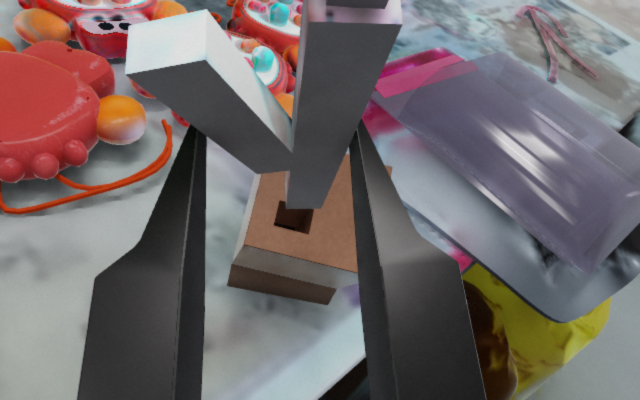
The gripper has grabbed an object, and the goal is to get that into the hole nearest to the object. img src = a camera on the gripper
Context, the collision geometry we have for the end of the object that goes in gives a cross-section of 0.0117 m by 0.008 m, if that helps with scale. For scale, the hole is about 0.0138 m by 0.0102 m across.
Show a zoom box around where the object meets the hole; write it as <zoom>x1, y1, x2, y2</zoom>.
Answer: <zoom>220, 140, 360, 280</zoom>
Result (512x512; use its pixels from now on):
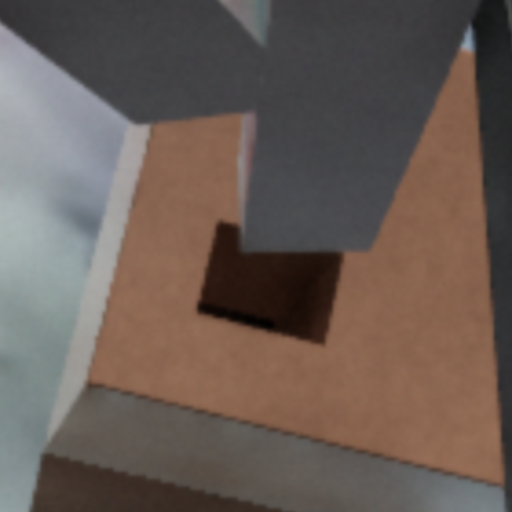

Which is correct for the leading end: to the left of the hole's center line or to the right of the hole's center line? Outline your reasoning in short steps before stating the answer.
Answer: Leading end at [304, 206], hole at [271, 282]
Gap along the axis ≈ 32.0 mm
Pushed straight in, it lands at [232, 291]
Its miss has a component of 38.9 px to the left
Scale that way ≈ 9.51 px/mm
Offset = 38.9 / 9.51 = 4.1 mm
Final answer: Left

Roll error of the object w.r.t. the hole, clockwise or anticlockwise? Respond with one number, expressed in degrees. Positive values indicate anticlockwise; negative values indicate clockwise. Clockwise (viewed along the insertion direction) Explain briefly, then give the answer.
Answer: Across its leading end, its midline runs from [239, 207] to [368, 206]
Matched to the hole, that would run from [241, 192] to [367, 221]
So it's rolled about 14° anticlockwise
Final answer: 14

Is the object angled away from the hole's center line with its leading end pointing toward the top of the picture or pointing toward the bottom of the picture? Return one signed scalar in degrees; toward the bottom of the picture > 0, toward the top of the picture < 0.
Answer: -1

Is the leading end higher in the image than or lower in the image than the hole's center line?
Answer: Lower

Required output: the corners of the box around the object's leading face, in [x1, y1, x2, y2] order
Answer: [238, 161, 370, 252]

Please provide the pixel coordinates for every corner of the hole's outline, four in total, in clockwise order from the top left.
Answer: [218, 219], [344, 254], [324, 345], [196, 312]

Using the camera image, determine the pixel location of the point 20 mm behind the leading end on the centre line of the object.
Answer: [327, 136]

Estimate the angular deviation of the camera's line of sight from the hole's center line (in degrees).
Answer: 18

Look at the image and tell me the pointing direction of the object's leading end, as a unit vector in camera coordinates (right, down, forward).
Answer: [-0.12, 0.25, 0.96]

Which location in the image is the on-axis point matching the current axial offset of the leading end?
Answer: [350, 196]
